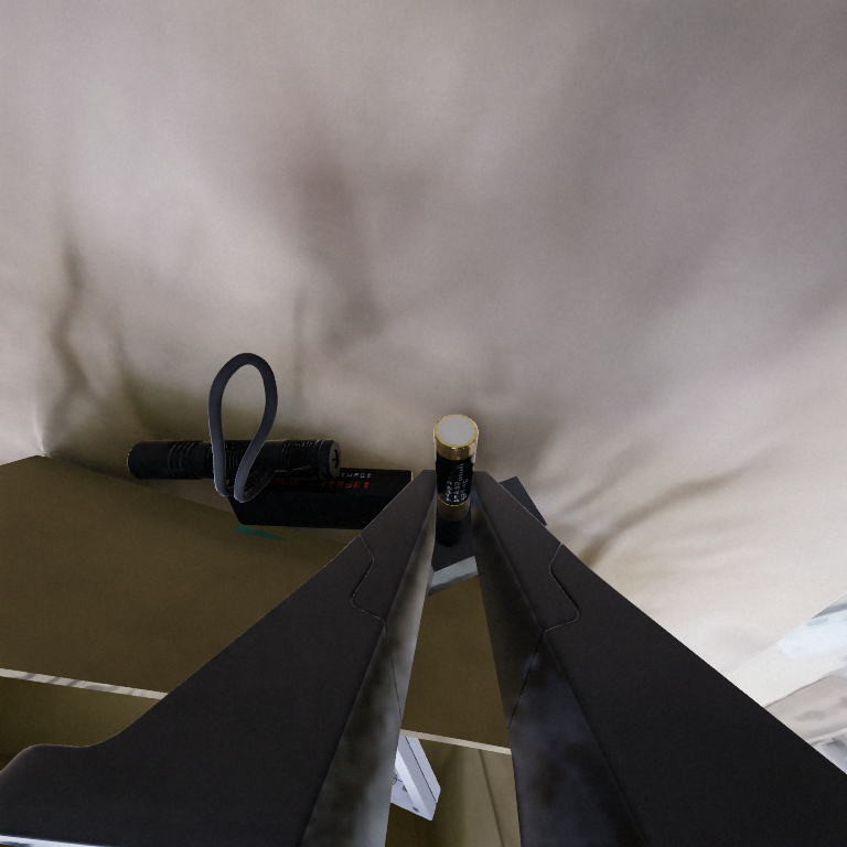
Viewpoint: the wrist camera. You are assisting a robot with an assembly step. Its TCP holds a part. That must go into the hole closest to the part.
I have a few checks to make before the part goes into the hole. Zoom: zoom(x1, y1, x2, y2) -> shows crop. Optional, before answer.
zoom(390, 470, 540, 620)
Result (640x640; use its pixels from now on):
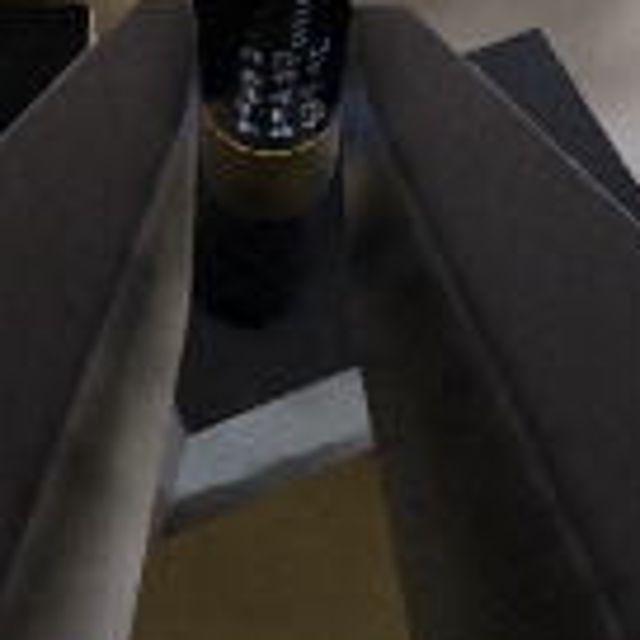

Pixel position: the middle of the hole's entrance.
(247, 258)

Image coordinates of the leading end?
(267, 165)

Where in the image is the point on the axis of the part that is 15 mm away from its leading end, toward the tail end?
(270, 79)

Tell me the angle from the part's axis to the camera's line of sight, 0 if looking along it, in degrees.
23

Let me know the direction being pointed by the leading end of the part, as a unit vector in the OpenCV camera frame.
[0.06, 0.61, 0.79]

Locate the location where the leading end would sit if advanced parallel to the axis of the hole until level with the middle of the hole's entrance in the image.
(255, 206)

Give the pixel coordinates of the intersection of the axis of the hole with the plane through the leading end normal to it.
(259, 219)

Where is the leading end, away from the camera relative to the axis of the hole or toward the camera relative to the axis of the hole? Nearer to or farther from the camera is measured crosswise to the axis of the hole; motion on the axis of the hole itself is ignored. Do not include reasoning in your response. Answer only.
away

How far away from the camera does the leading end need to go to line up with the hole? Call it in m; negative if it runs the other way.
-0.004

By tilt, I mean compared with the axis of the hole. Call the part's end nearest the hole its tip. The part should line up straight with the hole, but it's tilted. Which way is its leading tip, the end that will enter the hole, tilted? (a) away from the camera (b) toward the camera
a

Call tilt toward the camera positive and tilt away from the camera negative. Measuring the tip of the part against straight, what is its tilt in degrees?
-2°

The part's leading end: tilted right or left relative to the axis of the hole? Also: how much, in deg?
6° right

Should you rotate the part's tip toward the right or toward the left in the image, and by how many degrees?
Toward the left, 6°
